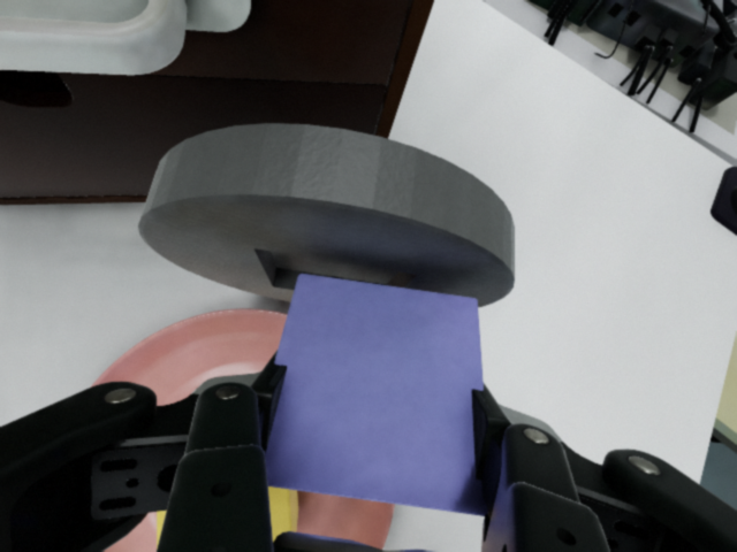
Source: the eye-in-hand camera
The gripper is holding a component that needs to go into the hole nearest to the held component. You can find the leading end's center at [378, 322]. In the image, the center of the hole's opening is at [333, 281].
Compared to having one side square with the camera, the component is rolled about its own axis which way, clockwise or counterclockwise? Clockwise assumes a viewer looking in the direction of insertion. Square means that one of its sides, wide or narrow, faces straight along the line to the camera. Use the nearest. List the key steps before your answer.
Across its leading end, its midline runs from [305, 312] to [451, 333]
Square to the camera, that would run from [306, 314] to [452, 331]
So it's rolled about 4° clockwise
Final answer: Clockwise

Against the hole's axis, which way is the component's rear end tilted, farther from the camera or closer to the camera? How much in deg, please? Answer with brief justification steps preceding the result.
If it were straight, the component would be seen about 82° from end-on
It's seen about 65° from end-on
Its rear end leans 82 - 65 = 17° closer to the camera, so its leading end points farther from the camera
Final answer: 17° closer

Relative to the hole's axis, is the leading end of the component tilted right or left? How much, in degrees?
1° right

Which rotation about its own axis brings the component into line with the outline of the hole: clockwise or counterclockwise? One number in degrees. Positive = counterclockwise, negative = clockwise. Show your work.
Across its leading end, its midline runs from [305, 312] to [451, 333]
Matched to the hole, that would run from [305, 308] to [448, 336]
So it's rolled about 7° counterclockwise
Final answer: -7

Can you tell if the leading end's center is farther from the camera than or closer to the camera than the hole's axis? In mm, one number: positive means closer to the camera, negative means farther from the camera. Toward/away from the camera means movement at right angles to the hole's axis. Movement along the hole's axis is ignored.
14.0

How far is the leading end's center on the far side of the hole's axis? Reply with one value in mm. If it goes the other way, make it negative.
-14.0

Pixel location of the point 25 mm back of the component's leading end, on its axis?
[371, 386]

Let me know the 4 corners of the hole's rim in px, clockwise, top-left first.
[253, 248], [417, 274], [384, 303], [272, 286]

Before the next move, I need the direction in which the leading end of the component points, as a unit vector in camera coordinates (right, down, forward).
[0.12, -0.83, 0.54]

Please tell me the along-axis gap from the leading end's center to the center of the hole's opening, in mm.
17.8

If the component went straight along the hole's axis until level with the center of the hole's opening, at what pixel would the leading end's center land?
[383, 280]
